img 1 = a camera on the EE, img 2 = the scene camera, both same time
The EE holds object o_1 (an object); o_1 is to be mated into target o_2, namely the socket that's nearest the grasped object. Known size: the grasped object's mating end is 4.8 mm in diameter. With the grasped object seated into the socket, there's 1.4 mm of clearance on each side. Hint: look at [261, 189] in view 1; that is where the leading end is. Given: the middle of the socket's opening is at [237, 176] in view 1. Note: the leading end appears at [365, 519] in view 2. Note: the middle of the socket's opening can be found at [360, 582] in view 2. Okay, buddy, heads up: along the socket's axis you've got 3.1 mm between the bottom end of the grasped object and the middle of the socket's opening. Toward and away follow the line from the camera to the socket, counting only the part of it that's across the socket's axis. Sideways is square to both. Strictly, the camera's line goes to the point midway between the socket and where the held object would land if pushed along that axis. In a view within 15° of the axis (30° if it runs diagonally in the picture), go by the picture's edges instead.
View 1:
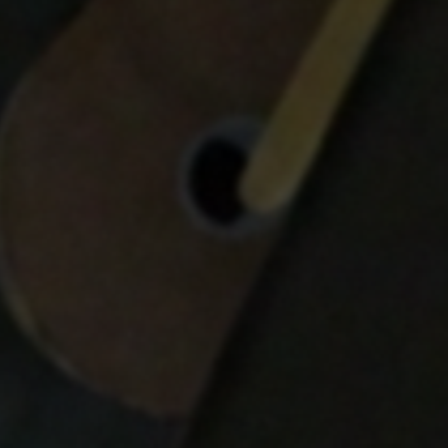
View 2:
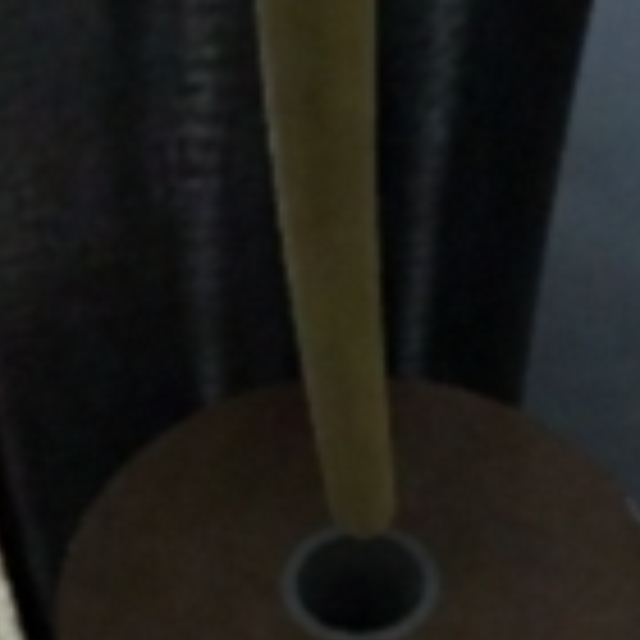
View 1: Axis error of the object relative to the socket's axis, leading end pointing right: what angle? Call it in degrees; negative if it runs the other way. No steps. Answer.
0

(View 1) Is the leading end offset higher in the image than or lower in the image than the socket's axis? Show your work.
Leading end at [261, 189], socket at [237, 176]
Gap along the axis ≈ 3.1 mm
Pushed straight in, it lands at [258, 190]
Its miss has a component of 13.3 px down in the image
Scale that way ≈ 13.17 px/mm
Offset = 13.3 / 13.17 = 1.0 mm
So: Lower

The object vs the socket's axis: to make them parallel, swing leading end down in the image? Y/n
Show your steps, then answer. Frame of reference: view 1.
Leading end at [261, 189]
50 mm back along its center line: [332, 92]
If it were straight, that would be at [328, 173]
The difference has a component of 81.2 px up in the image
At about 15.48 px/mm, that's 81.2 / 15.48 = 5.2 mm
Its tail end leans asin(5.2 / 50) = 6° that way, so its leading end points down in the image
So: No

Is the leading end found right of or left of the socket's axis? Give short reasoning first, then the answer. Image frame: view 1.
Leading end at [261, 189], socket at [237, 176]
Gap along the axis ≈ 3.1 mm
Pushed straight in, it lands at [258, 190]
Its miss has a component of 21.8 px right
Scale that way ≈ 12.65 px/mm
Offset = 21.8 / 12.65 = 1.7 mm
So: Right

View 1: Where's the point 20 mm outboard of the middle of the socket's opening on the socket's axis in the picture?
[259, 170]

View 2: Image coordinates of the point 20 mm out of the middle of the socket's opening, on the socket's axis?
[360, 300]

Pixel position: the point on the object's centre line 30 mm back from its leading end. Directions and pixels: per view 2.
[317, 48]

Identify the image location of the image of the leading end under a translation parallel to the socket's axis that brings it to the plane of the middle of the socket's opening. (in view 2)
[365, 556]

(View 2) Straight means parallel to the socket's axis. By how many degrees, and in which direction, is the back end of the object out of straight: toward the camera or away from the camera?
2°, toward the camera

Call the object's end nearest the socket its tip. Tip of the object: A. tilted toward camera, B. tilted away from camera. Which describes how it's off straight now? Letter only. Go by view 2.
B

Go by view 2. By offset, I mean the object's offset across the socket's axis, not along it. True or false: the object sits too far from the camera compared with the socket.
True

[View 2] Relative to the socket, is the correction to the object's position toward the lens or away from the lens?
Toward the lens
